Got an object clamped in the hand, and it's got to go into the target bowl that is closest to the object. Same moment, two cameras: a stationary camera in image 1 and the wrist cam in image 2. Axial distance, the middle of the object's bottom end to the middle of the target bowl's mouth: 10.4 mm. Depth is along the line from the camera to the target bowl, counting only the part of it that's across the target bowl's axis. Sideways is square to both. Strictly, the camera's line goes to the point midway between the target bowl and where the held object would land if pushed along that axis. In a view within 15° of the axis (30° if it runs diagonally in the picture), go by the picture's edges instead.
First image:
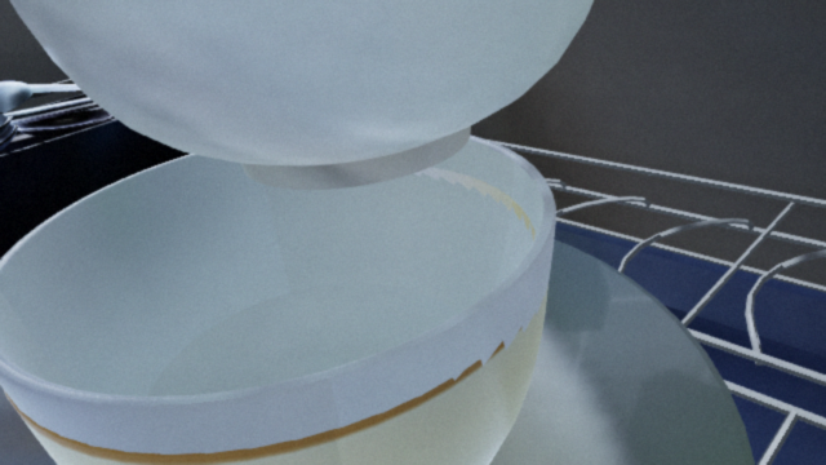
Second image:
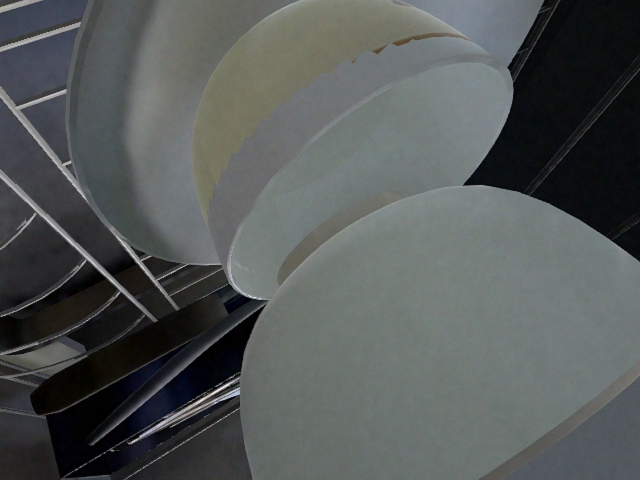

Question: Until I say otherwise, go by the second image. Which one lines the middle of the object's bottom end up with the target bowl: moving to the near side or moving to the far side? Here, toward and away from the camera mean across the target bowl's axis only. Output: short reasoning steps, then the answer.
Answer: The second image: leading end at [344, 244], target bowl at [375, 201]
The first image: leading end at [356, 143], target bowl at [278, 218]
Let g be the gap along the axis, d the offset away from the second image's camera, and s the offset to the right in the second image
s ≈ -16.5 mm
In the second image it looks 4.8 mm out along the axis: 0.93 g + 0.36 d + 0.02 s = 4.8
In the first image it looks 19.9 mm across the axis (right is positive): -0.79 d - 0.61 s = 19.9
Solving: g = 10.3 mm, d = -12.4 mm
=> far side
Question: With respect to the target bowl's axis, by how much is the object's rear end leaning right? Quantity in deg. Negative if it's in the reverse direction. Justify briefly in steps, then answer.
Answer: Leading end at [344, 244]
50 mm back along its center line: [443, 384]
If it were straight, that would be at [444, 384]
The difference has a component of 1.3 px left
At about 3.62 px/mm, that's 1.3 / 3.62 = 0.4 mm
Its rear end leans asin(0.4 / 50) = 0° that way
=> 0
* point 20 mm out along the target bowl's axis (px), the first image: [256, 127]
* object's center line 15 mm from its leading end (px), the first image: [345, 74]
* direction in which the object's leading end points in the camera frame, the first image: [0.12, 0.89, 0.45]
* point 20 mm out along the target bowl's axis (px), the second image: [409, 245]
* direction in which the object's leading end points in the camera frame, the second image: [-0.52, -0.77, 0.37]
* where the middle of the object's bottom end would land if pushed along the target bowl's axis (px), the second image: [327, 219]
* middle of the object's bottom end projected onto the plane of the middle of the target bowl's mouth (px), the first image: [364, 188]
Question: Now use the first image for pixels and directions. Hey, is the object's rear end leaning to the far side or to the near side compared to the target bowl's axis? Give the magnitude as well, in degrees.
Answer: 0°
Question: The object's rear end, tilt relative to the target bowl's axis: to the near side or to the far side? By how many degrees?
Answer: 0°
